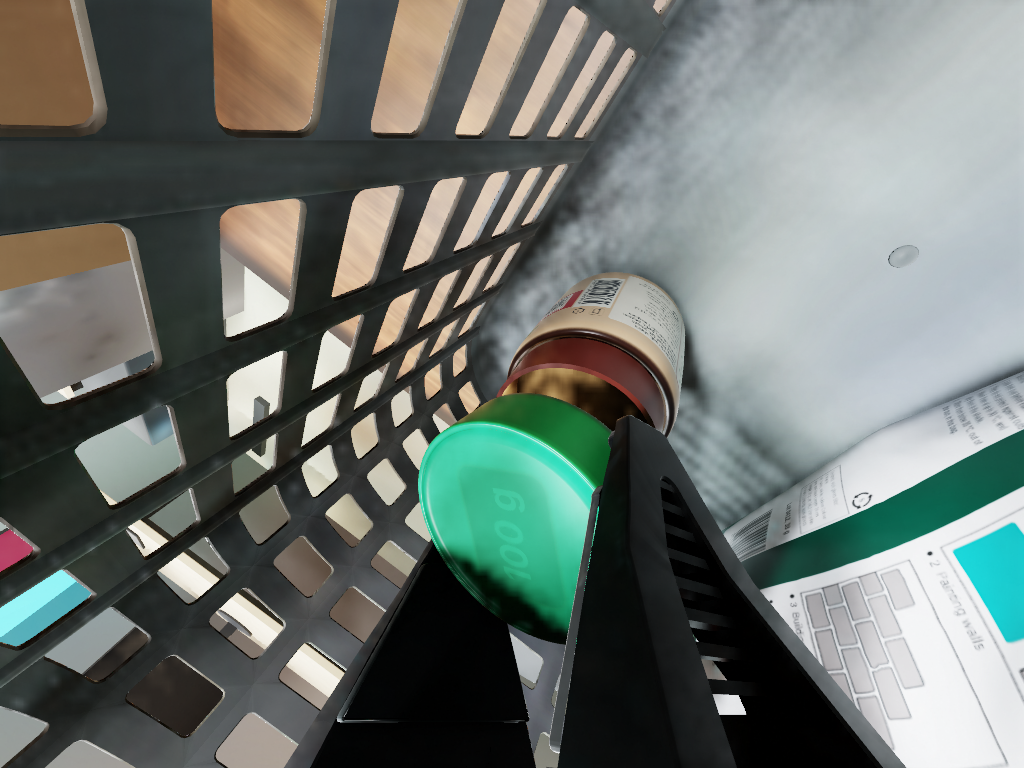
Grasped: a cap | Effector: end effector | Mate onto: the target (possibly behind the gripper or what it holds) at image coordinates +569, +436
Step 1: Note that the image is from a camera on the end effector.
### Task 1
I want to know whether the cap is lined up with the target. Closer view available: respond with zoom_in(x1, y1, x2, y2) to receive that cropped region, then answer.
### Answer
zoom_in(360, 270, 700, 610)
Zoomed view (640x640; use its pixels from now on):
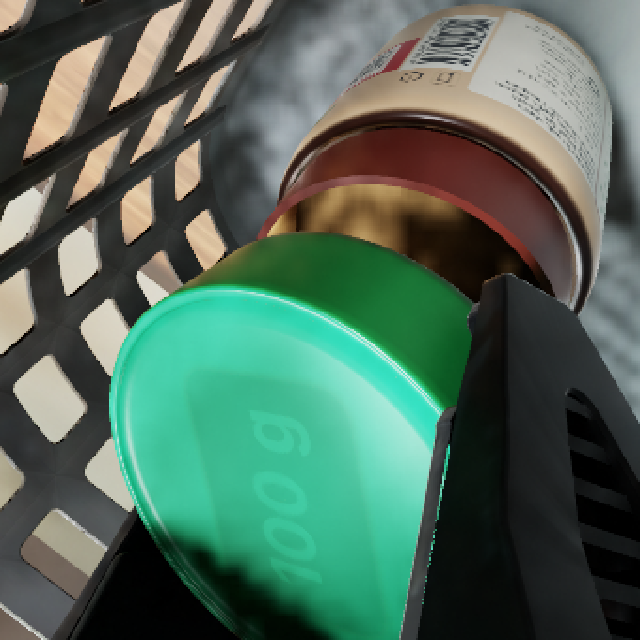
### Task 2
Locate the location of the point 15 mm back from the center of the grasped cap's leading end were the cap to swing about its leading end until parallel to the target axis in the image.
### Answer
(311,505)
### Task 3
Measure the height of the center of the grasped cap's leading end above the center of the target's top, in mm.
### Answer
25.8 mm
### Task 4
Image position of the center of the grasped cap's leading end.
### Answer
(346,427)
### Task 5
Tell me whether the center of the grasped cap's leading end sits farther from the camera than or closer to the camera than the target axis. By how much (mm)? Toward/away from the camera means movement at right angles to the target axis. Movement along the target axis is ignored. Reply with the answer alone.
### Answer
farther, 2.9 mm
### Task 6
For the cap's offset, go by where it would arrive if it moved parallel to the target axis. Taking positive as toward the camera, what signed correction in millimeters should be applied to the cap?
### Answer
+2.9 mm
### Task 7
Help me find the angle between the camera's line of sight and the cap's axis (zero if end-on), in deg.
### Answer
45°
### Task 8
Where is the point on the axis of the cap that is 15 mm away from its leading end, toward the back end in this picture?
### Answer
(297,483)
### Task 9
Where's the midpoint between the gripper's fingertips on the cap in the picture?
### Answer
(324,398)
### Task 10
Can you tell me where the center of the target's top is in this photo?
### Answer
(394,312)
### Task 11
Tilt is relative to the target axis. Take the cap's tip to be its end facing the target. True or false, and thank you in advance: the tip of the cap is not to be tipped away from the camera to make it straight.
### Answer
True
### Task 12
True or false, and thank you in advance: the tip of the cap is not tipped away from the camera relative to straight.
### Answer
False
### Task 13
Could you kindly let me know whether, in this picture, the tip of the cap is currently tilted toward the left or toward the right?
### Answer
The tip is tilted toward the right.
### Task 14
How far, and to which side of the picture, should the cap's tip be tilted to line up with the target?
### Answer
12° to the left
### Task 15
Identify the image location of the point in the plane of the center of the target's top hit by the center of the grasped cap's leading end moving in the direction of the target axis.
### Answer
(391,323)
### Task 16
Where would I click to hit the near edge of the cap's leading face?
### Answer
(427,266)
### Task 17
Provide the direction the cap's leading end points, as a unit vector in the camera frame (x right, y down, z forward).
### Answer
[0.53, -0.31, 0.79]
